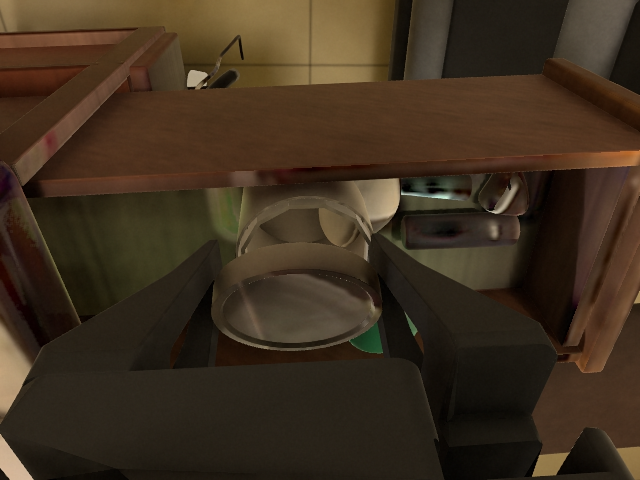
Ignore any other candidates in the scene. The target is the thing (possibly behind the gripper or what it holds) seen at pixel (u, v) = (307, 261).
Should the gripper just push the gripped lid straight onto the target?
No. Tilt the gripped lid's tail end 19 deg to the near side, pivoting on its leading end. Move the gripped lid 4.1 mm right. Then guide it straight on.

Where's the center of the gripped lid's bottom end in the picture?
(297, 290)

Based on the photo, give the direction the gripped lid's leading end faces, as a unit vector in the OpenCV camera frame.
[-0.06, -0.80, 0.60]

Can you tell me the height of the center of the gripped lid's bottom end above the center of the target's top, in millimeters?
16.0 mm

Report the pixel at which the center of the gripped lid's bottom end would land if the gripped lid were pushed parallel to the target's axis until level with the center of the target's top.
(295, 261)

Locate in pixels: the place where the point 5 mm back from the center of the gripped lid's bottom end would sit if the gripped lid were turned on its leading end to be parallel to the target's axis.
(297, 301)
